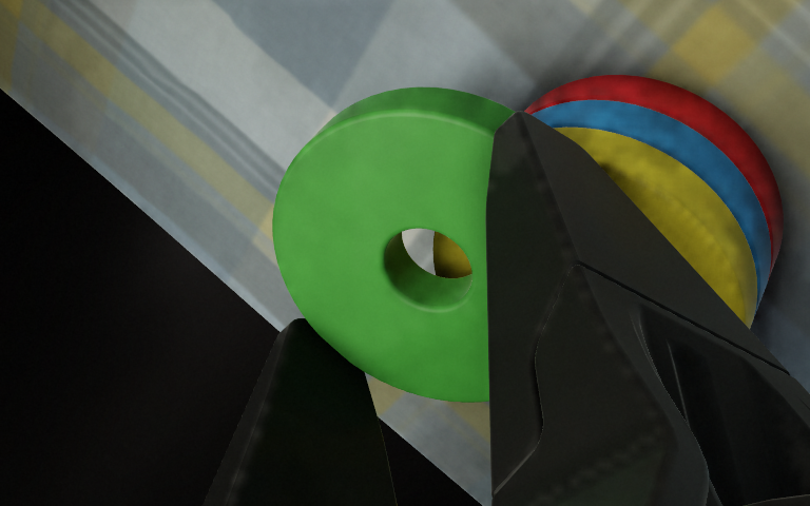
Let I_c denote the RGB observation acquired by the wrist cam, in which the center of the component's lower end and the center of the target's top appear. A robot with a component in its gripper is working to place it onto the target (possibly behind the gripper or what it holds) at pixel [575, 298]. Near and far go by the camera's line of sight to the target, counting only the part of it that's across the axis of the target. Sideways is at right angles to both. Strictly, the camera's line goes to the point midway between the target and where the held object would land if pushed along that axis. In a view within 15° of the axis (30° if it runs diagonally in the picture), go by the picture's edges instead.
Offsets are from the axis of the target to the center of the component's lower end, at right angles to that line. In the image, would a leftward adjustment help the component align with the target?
No

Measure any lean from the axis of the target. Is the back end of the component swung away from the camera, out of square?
No

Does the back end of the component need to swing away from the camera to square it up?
Yes

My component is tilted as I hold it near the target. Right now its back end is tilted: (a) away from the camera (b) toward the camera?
b

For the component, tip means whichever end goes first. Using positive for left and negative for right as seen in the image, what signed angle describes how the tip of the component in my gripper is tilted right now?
6°
